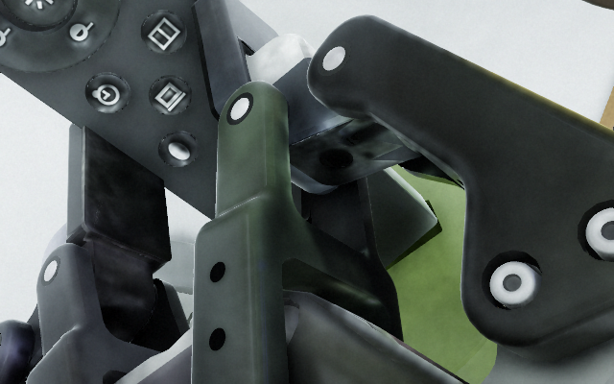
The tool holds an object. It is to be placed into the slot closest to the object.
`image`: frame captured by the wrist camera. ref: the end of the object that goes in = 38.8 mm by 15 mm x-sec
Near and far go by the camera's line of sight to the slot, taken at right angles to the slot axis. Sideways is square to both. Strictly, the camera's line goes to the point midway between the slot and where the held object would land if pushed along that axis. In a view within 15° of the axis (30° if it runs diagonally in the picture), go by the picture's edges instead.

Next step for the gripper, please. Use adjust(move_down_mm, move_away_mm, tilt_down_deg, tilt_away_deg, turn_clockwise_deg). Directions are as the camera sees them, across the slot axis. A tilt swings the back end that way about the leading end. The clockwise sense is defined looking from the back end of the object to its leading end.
adjust(-0.1, 1.8, 0, -2, 7)

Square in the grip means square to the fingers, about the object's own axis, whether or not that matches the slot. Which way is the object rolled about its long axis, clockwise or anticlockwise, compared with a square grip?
Anticlockwise

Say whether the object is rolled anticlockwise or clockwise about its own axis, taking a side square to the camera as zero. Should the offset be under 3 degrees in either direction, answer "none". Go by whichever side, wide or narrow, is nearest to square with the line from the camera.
Clockwise
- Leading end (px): [380, 251]
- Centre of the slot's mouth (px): [381, 251]
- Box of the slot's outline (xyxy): [326, 195, 443, 306]
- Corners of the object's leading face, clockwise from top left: [327, 276], [421, 194], [440, 222], [339, 308]
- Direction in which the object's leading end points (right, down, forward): [0.67, 0.54, 0.51]
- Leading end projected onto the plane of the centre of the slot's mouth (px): [384, 253]
